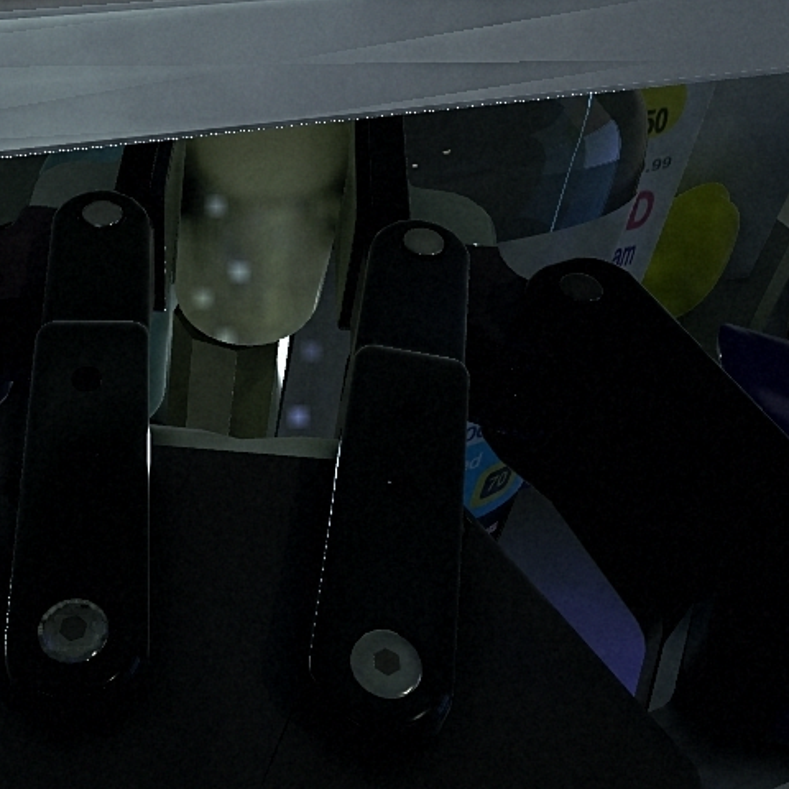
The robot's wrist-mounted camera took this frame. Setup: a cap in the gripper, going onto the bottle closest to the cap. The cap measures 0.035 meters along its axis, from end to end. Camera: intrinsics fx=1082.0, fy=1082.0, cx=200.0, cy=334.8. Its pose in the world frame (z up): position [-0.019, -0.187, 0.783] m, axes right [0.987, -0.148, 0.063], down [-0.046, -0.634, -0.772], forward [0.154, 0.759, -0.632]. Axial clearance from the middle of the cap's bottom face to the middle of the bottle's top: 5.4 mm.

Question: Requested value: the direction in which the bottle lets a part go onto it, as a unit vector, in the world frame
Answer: [0.00, 0.00, -1.00]

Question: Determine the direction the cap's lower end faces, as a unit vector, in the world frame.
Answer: [0.05, 0.23, -0.97]

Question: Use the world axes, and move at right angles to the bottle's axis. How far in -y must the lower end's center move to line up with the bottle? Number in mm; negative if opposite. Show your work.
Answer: Move right ≈ -2.0 mm, along [0.97, -0.24, 0.00]
Move away from the camera ≈ 0.3 mm, along [0.24, 0.97, 0.00]
y: -2.0 × -0.24 + 0.3 × 0.97 = 0.8 mm
Final answer: -0.8

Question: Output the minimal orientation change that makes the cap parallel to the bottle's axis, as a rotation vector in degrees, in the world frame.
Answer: [-13, 3, 0]

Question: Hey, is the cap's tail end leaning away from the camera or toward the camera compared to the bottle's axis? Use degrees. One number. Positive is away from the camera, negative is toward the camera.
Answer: -14

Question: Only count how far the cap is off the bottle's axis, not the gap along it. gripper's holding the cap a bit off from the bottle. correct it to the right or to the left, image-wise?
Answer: to the left

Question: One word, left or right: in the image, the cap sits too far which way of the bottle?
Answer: right
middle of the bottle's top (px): (233,312)
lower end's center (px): (247,290)
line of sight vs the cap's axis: 40 deg
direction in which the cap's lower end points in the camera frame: [-0.04, 0.60, 0.80]
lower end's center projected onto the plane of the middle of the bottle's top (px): (244,315)
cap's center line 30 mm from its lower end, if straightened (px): (264,134)
